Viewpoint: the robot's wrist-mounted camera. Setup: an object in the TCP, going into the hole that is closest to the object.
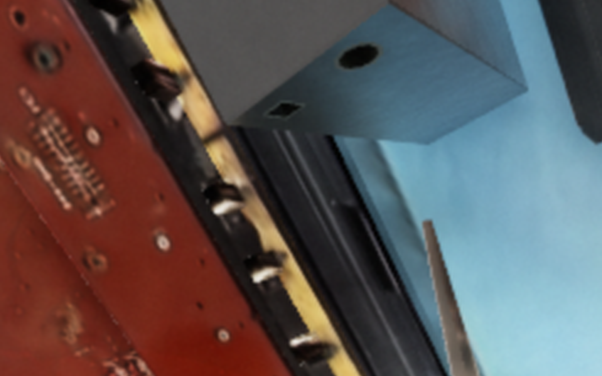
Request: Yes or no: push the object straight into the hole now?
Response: No. Tilt the object's back end 9 deg right and 10 deg away from the camera, pivoting on its leading end. Shift the object 2 mm away from the camera. Then guide it straight in.
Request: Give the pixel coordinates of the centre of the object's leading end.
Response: [426, 221]
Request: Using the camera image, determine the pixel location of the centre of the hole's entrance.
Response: [358, 57]
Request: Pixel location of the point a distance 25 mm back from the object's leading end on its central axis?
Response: [459, 353]
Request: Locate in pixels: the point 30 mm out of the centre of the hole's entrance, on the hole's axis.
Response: [432, 230]
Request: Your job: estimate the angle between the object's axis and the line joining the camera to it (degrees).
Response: 76 deg
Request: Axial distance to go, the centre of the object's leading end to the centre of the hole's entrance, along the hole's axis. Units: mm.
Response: 28 mm
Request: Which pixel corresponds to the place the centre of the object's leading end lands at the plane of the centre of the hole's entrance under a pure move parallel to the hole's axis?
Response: [355, 52]
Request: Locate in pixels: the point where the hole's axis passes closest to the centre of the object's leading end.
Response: [428, 221]
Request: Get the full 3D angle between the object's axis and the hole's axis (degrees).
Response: 14 deg
